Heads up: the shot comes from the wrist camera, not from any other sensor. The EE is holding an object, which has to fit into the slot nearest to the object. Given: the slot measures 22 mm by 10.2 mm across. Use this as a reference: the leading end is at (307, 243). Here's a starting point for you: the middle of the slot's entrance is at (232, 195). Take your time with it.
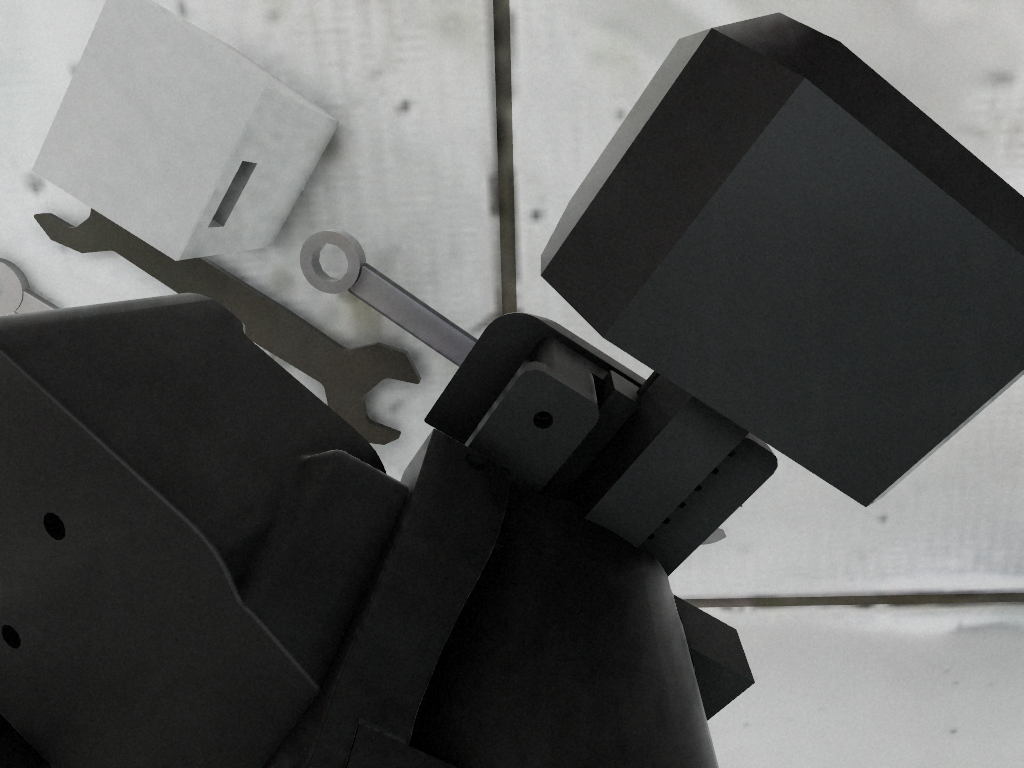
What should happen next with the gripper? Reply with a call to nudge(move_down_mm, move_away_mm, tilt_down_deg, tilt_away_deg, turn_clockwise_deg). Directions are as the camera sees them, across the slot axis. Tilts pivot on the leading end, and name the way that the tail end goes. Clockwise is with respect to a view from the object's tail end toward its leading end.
nudge(0.0, 7.3, -1, 3, 5)
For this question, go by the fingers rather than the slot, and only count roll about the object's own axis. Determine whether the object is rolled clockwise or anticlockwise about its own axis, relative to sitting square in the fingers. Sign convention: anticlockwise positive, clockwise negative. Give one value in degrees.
-5
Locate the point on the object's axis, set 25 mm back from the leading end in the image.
(381, 293)
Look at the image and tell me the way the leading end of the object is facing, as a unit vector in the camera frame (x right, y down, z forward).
[-0.83, -0.55, -0.10]
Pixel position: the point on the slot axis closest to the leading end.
(312, 247)
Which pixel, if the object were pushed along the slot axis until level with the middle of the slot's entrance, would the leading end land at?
(224, 189)
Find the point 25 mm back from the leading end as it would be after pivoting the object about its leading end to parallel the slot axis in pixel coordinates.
(381, 292)
